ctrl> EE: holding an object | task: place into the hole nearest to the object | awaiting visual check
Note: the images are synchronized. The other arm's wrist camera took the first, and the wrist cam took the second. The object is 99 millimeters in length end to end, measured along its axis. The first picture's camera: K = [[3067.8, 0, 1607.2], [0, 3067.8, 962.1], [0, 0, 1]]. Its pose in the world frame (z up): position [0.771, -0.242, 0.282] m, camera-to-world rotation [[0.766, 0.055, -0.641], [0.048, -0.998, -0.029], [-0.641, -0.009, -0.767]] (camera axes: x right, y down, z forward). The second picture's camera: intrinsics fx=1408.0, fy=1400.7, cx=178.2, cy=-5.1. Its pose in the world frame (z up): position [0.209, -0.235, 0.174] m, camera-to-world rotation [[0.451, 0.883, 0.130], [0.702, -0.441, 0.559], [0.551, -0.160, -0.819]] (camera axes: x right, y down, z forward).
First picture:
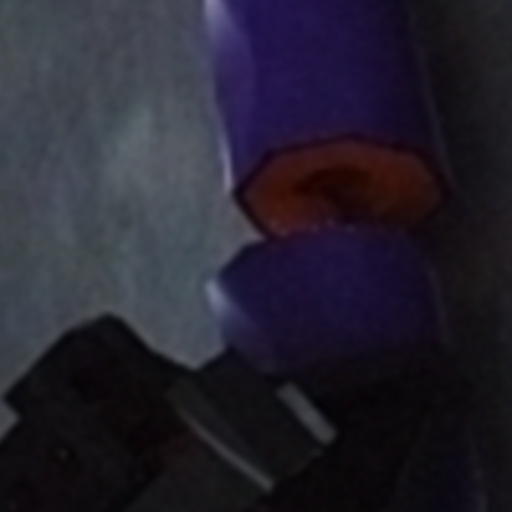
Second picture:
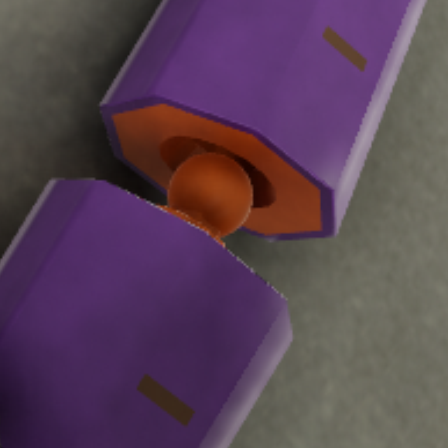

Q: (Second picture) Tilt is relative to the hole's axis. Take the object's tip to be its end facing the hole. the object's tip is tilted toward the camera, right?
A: yes
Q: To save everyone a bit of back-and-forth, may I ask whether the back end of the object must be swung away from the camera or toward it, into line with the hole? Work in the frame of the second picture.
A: Toward
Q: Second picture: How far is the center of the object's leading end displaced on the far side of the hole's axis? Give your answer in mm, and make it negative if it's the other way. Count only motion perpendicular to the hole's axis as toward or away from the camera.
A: -6.9
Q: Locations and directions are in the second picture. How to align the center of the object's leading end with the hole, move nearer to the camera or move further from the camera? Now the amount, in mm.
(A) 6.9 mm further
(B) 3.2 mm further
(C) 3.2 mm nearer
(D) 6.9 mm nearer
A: A
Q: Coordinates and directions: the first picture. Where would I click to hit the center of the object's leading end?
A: (301, 197)
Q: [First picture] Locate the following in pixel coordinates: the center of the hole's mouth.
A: (343, 194)
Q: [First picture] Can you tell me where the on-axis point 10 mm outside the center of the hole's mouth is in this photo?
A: (353, 244)
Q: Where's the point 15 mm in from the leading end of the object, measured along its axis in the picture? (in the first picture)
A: (321, 276)
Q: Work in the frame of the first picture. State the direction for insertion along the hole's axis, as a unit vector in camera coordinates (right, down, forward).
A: [-0.28, -0.92, 0.27]
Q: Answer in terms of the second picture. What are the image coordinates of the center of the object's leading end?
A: (231, 161)
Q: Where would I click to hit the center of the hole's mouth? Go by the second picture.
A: (217, 172)
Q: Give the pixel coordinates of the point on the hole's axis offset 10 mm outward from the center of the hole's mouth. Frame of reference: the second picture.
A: (186, 235)
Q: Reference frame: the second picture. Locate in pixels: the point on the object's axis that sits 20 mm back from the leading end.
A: (152, 290)
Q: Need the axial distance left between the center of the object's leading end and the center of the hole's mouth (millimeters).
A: 0.6
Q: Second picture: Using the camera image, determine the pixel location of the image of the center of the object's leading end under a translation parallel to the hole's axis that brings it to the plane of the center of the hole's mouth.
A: (232, 157)
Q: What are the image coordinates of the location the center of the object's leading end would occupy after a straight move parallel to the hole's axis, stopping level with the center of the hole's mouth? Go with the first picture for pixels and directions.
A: (300, 194)
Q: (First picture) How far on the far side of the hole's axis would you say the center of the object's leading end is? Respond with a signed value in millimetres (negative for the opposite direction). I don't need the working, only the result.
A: -1.2
